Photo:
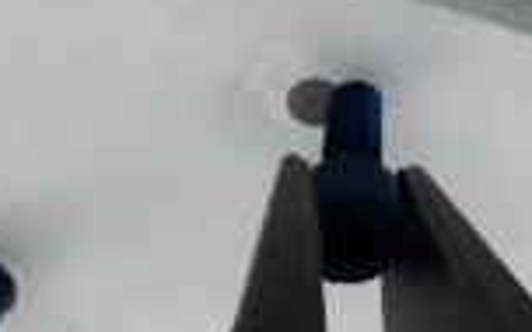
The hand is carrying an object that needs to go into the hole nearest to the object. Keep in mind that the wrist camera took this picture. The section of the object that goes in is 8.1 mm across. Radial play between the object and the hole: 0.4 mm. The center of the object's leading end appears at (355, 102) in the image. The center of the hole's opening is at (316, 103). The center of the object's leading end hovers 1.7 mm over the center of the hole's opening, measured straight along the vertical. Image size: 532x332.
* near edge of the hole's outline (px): (318, 79)
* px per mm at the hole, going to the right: 6.7
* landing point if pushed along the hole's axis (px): (355, 95)
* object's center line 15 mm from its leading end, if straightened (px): (349, 175)

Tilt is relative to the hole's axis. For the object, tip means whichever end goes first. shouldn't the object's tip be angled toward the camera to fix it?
yes

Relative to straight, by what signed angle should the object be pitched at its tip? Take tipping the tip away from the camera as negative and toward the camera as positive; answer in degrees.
+4.7°

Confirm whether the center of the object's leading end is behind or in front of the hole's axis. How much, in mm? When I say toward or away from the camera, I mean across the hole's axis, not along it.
2.3 mm in front

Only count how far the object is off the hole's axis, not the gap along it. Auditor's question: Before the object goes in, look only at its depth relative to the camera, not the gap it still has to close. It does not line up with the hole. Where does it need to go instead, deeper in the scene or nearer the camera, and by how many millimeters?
Deeper in the scene, 2.3 mm
